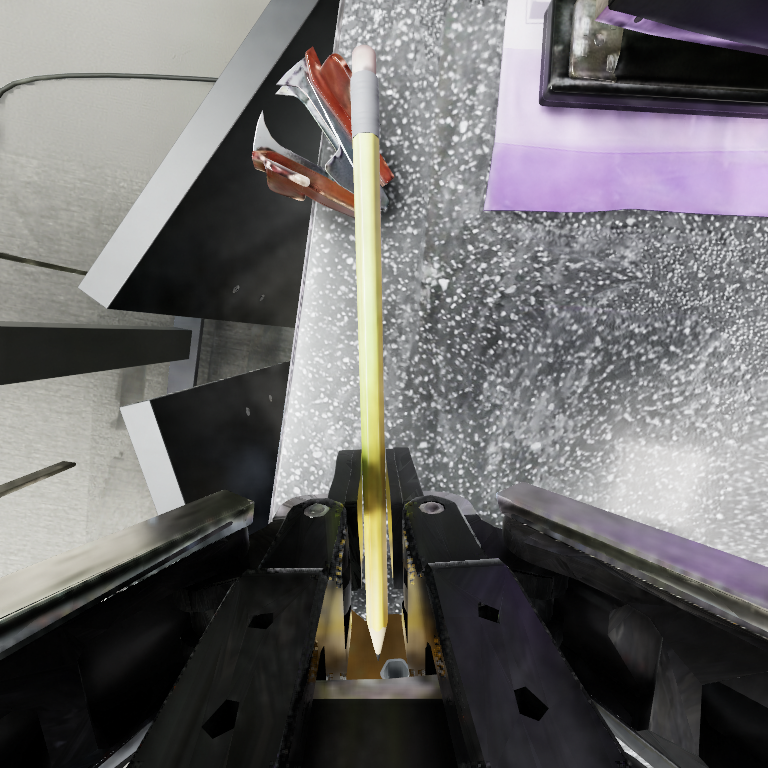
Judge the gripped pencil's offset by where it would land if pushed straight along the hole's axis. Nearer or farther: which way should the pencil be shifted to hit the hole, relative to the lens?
Nearer
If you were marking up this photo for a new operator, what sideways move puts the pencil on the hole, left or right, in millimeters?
Right, 6.1 mm
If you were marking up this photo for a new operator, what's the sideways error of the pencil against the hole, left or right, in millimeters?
Left, 6.1 mm
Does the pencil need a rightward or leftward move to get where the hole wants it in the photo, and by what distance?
Rightward, 6.1 mm
